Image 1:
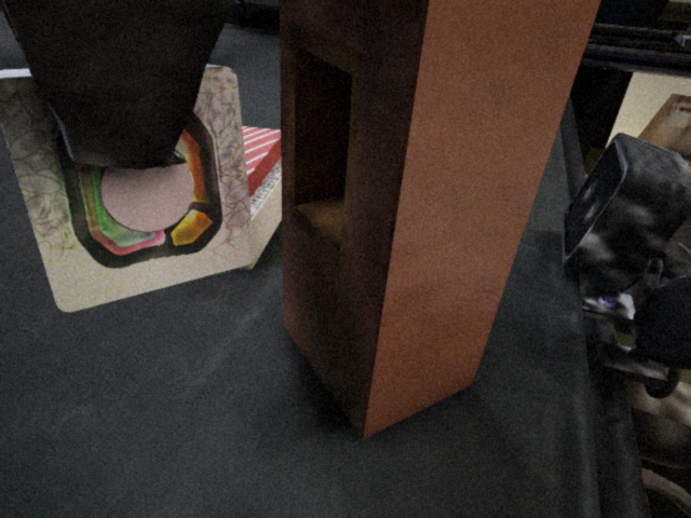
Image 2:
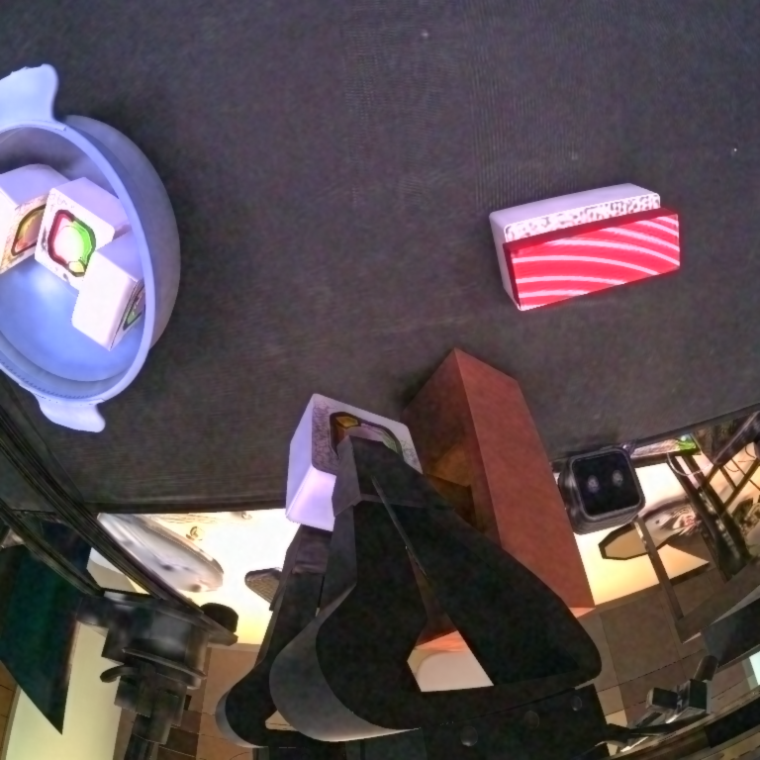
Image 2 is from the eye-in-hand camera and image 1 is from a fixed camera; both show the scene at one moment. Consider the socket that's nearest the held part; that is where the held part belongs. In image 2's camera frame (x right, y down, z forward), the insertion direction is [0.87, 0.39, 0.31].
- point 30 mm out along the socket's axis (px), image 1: [187, 176]
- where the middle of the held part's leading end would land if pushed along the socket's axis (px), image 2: [451, 497]
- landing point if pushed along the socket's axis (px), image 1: [315, 146]
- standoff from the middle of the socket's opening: 21.2 mm
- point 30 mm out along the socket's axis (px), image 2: [377, 475]
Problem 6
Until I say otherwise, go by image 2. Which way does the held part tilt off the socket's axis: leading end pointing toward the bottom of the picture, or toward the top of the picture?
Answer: up
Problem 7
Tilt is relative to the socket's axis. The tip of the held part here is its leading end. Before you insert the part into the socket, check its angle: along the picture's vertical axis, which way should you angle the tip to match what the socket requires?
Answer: Down
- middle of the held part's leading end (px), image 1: [226, 162]
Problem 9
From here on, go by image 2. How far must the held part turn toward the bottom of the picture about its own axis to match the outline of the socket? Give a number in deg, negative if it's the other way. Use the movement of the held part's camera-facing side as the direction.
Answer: 12.0
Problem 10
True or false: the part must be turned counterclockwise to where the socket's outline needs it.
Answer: False
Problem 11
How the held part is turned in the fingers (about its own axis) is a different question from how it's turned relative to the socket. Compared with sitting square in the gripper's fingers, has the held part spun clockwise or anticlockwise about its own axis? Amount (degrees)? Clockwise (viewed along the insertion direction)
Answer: 5.6° anticlockwise
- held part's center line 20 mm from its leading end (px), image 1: [126, 177]
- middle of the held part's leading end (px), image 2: [402, 481]
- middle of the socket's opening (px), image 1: [318, 152]
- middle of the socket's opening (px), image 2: [448, 498]
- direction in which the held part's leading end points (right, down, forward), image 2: [0.88, 0.34, 0.32]
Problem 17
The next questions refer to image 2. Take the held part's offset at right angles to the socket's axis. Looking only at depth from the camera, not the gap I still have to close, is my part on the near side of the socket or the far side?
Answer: It's on the near side.
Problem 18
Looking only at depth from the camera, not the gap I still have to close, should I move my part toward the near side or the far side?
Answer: Toward the far side.
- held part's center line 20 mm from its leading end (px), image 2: [348, 466]
